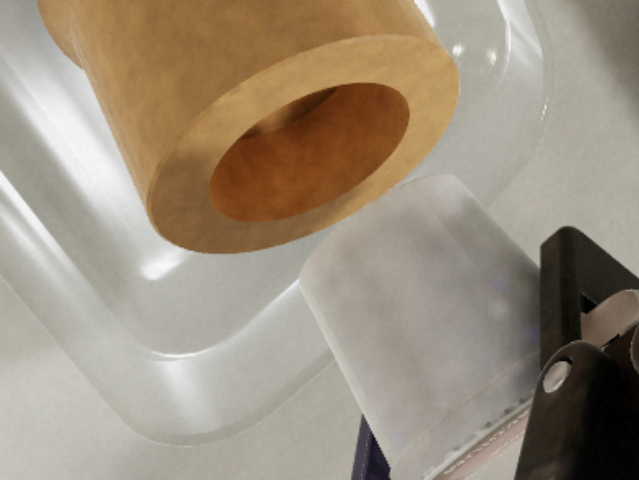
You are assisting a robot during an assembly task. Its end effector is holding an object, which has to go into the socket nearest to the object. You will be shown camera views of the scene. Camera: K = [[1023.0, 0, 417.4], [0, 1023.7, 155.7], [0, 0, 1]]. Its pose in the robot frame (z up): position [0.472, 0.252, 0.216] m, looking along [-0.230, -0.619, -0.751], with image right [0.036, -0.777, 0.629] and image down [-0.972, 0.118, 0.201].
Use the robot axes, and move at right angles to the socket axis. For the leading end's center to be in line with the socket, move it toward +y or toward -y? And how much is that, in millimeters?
8.4 mm +y
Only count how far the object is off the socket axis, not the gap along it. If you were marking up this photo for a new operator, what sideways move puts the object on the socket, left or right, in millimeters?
Left, 4.1 mm
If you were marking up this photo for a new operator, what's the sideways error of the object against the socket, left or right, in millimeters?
Right, 4.1 mm
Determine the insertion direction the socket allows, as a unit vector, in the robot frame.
[0.63, 0.00, -0.77]
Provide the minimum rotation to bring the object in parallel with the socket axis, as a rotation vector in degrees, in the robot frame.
[-6, 0, -5]
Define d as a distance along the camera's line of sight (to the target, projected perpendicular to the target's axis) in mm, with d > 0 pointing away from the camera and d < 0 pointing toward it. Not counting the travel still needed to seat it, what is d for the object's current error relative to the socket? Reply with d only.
8.3
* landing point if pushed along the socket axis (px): [341, 163]
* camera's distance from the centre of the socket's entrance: 19.4 cm
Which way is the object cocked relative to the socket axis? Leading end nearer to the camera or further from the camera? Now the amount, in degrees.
5 deg nearer
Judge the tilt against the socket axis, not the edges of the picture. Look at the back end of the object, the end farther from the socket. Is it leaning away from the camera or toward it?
Away
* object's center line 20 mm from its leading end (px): [439, 319]
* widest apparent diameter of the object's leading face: 192 px
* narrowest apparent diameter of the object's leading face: 60 px
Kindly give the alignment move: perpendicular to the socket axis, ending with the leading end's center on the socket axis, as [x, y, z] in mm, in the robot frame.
[3.1, 8.4, 2.5]
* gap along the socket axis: 17.1 mm
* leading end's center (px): [380, 233]
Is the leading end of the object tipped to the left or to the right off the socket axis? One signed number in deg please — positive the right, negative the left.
-5
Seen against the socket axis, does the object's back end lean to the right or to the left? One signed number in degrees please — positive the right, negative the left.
5
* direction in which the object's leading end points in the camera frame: [-0.55, -0.76, 0.35]
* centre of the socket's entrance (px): [312, 156]
